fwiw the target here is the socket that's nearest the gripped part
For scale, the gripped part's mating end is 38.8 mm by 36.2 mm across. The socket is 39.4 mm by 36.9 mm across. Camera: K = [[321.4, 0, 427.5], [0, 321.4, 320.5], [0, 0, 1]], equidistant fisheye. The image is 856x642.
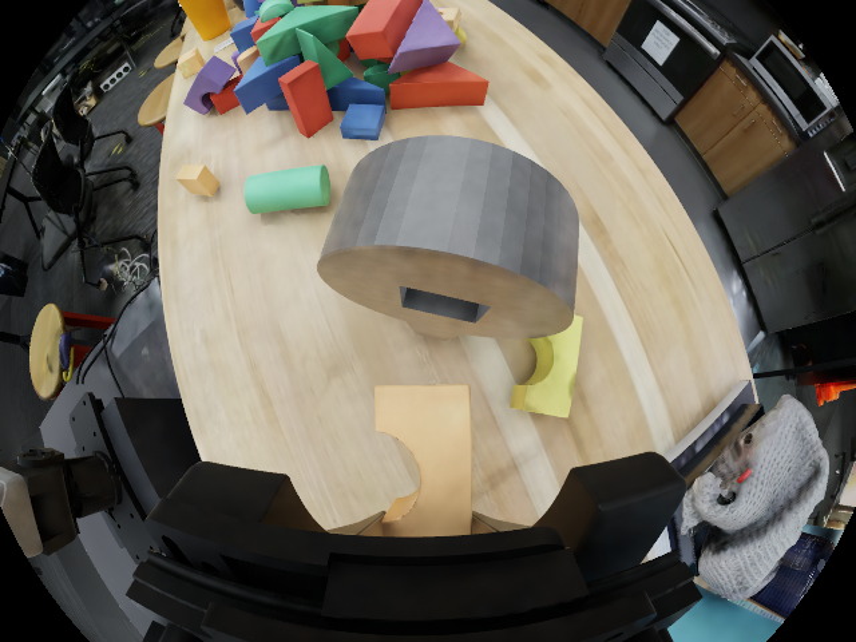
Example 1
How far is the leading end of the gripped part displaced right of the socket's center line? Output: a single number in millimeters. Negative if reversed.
+0.3

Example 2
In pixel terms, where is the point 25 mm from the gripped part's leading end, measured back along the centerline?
(426, 440)

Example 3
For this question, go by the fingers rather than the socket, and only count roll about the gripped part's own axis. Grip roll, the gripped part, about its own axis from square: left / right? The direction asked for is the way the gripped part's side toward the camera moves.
left

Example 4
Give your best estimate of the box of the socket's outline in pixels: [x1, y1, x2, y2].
[398, 285, 491, 323]

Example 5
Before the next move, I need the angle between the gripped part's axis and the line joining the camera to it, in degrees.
89

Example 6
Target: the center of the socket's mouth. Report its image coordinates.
(441, 306)

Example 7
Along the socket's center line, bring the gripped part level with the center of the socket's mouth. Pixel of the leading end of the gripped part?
(442, 306)

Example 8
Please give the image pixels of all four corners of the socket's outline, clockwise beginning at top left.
(398, 285), (491, 306), (475, 323), (402, 307)

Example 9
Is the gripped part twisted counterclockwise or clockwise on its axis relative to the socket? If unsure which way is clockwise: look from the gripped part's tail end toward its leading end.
counterclockwise

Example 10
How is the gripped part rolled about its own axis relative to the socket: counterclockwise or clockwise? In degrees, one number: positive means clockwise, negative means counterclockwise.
-7

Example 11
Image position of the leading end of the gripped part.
(425, 385)

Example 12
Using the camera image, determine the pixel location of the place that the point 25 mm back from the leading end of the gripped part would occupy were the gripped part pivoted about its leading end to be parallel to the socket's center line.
(413, 439)

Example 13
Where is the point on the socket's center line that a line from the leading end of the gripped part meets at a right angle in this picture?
(424, 385)

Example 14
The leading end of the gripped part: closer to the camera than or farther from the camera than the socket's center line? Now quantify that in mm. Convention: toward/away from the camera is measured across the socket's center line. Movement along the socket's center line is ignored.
Hard to tell from this view: somewhere between 4.0 mm closer and 7.0 mm farther. I'd look again from closer, or from another side.

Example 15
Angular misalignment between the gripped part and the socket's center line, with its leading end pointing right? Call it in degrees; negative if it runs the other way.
-13

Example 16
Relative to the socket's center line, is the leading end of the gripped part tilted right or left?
left
